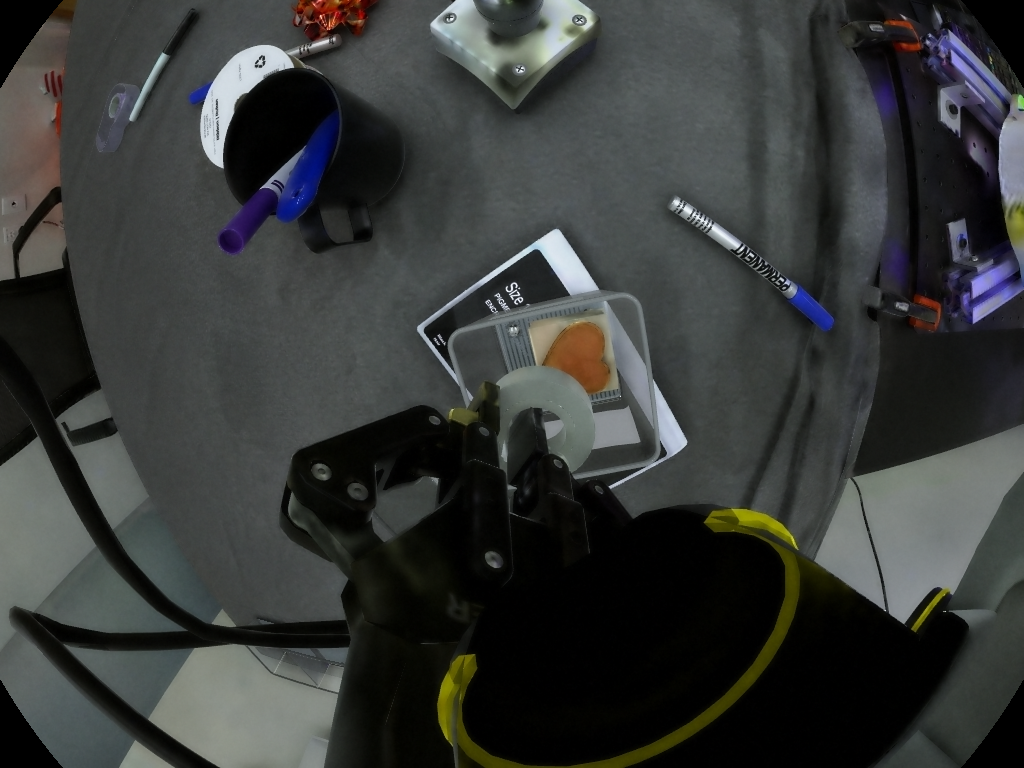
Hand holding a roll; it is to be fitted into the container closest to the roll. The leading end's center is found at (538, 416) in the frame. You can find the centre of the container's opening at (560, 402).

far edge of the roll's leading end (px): (536, 462)
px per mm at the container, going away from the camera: 1.7
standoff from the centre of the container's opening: 11.6 mm
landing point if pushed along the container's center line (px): (539, 406)
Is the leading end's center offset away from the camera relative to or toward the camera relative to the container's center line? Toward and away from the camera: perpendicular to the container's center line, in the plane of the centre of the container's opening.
away
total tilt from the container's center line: 1°
